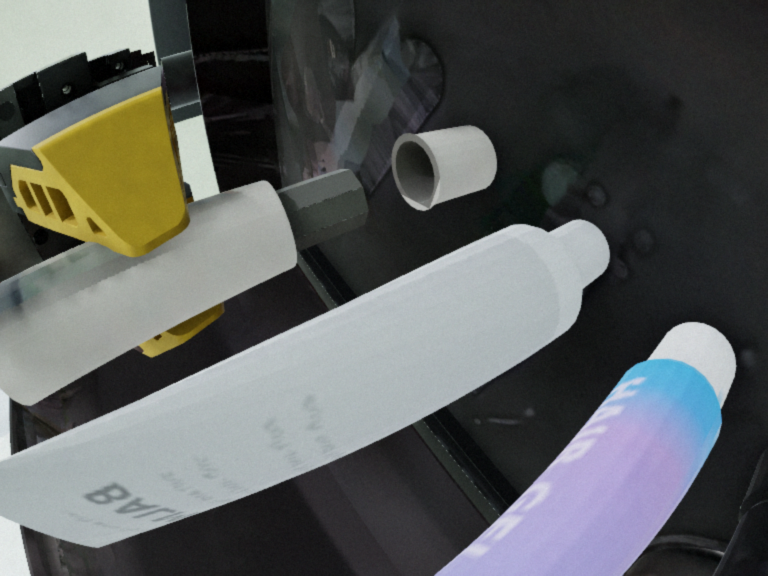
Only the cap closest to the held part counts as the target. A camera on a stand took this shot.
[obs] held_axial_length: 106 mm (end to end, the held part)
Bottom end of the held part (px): [352, 196]
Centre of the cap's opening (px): [414, 172]
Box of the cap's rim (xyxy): [395, 140, 435, 202]
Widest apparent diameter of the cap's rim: 64 px
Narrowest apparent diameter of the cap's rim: 36 px
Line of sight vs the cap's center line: 56 degrees
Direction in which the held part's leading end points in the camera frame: [0.83, -0.39, 0.39]
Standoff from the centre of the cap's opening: 19 mm
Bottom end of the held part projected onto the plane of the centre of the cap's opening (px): [407, 179]
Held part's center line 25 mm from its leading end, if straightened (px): [268, 225]
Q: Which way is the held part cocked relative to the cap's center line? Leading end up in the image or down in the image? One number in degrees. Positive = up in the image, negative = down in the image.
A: +1
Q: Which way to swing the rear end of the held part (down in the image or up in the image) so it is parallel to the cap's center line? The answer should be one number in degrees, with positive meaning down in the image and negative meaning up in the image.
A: -1
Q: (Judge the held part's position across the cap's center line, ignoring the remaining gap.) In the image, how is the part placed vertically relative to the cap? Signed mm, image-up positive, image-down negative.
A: -2 mm
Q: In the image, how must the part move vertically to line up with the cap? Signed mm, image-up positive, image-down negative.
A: +2 mm
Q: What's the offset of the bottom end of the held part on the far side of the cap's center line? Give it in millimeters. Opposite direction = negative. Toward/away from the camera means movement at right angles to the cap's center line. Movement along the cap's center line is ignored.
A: +5
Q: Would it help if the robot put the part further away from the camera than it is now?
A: No
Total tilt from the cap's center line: 1 degree
